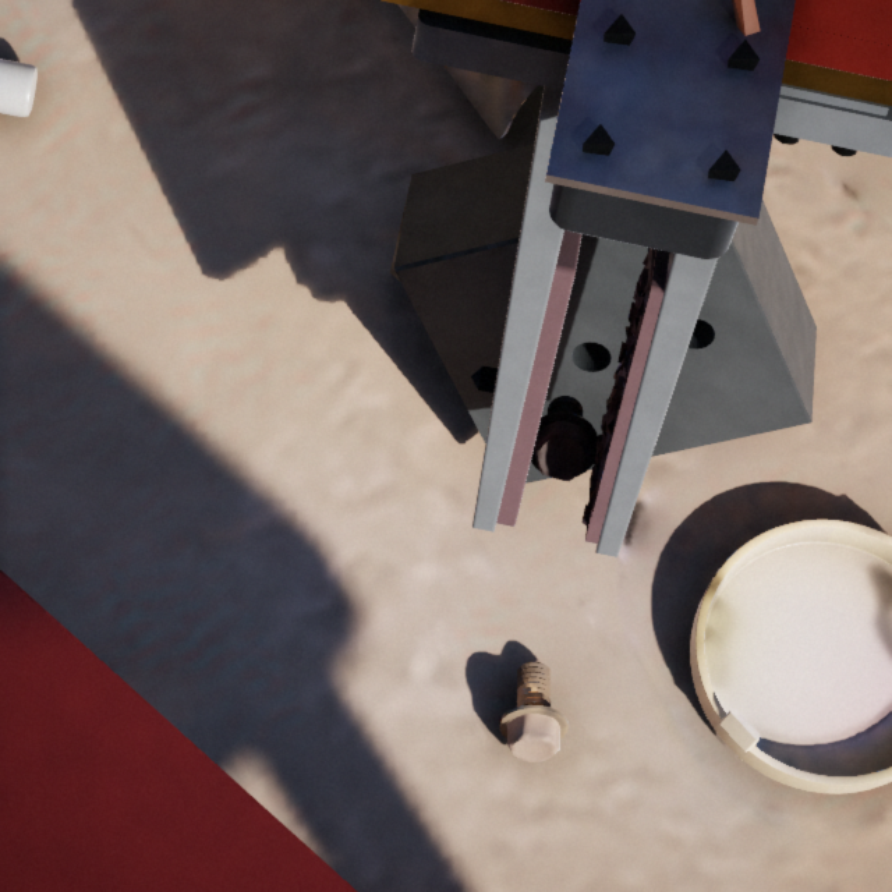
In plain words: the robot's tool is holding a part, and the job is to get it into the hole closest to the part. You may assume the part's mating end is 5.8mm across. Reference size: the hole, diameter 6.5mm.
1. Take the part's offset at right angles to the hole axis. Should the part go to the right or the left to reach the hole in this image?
The right
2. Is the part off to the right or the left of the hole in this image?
The left
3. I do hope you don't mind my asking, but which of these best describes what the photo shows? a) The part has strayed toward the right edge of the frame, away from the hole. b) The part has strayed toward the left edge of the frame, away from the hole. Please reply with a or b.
b
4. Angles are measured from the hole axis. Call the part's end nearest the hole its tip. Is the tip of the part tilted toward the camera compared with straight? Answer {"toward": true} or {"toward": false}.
{"toward": false}
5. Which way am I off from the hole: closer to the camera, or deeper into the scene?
Deeper into the scene.
